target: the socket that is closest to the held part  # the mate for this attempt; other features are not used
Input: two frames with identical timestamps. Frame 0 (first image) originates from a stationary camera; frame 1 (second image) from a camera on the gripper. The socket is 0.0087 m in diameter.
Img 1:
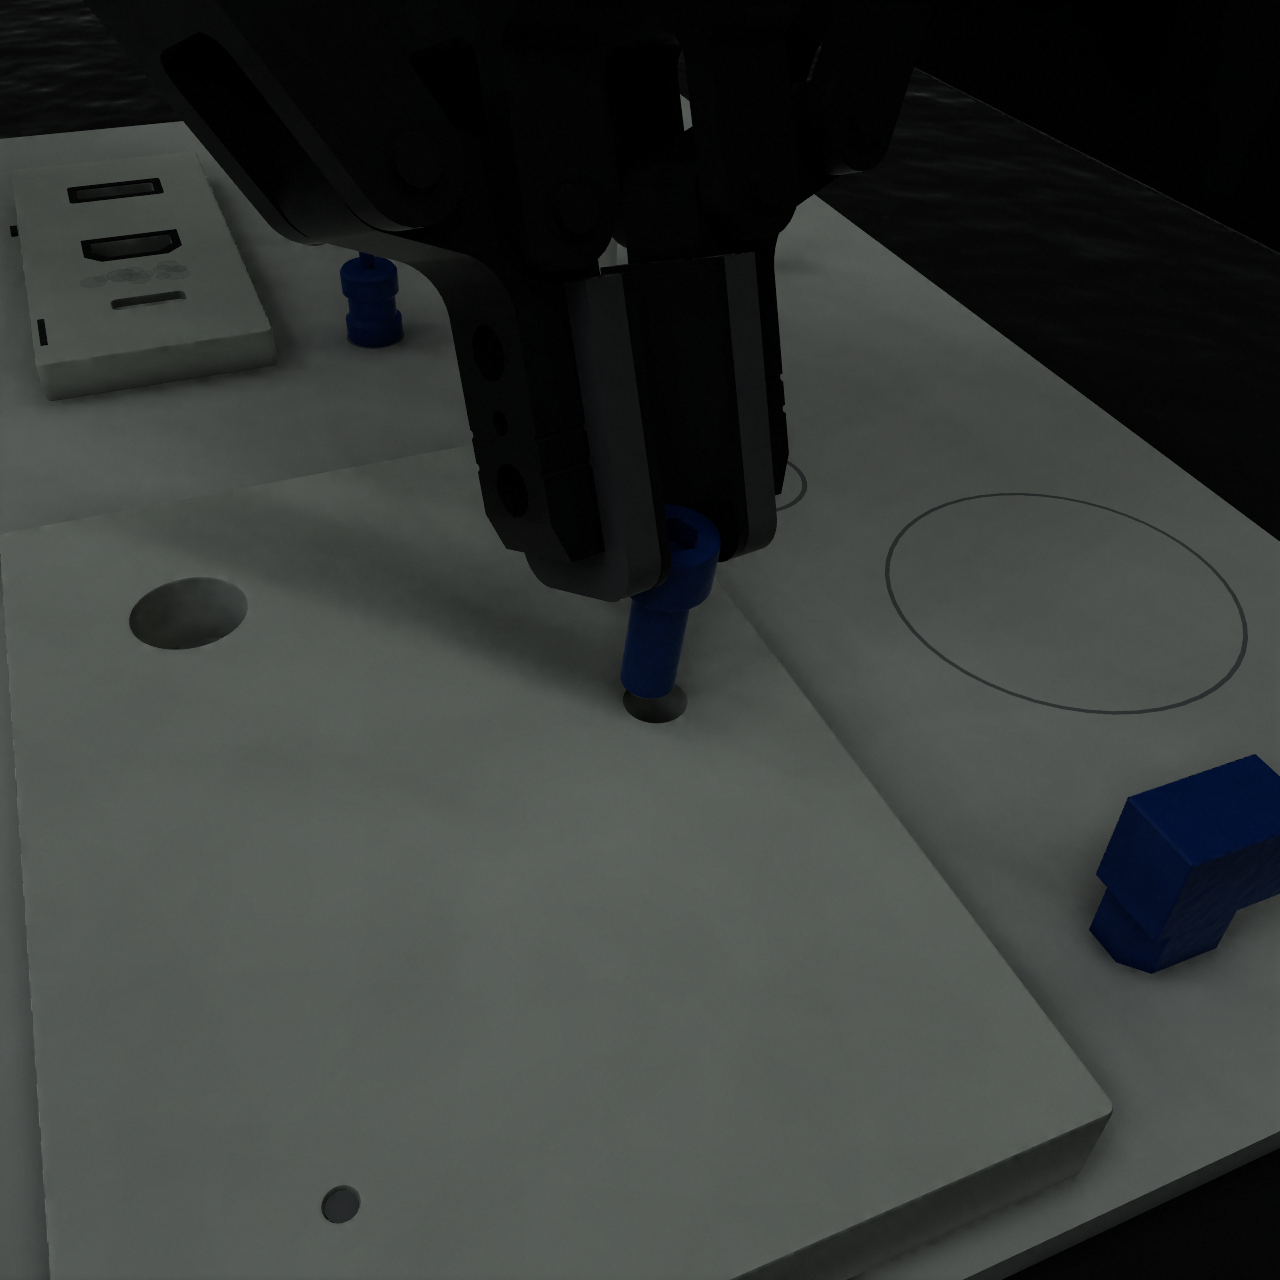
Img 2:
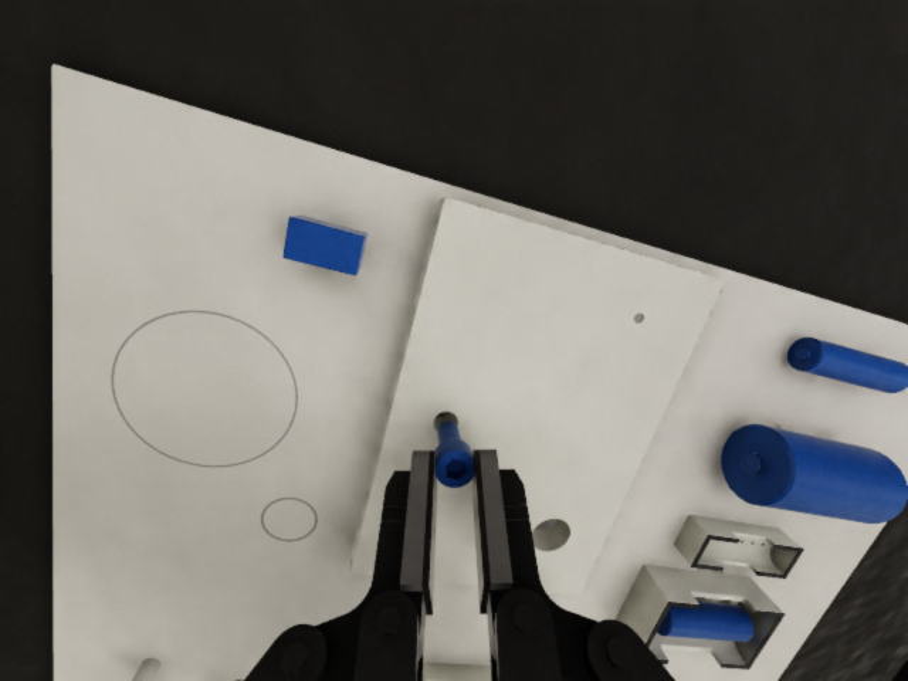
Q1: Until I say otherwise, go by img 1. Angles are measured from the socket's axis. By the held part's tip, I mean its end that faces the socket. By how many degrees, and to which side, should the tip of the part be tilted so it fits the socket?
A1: 5° to the right
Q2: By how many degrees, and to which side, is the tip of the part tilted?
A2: 5° to the left
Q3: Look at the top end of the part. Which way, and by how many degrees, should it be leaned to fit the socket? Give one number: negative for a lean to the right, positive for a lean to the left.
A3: +5°
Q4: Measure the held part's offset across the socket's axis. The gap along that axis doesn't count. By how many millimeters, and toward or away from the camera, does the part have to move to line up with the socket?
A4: 0.9 mm toward the camera.
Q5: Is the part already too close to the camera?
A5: No
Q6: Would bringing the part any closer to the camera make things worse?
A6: No
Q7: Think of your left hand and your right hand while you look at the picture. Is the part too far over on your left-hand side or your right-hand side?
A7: It's too far over on the left-hand side.
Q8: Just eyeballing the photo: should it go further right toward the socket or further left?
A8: It should go further right.
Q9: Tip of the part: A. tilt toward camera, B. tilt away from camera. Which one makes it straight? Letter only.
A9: A
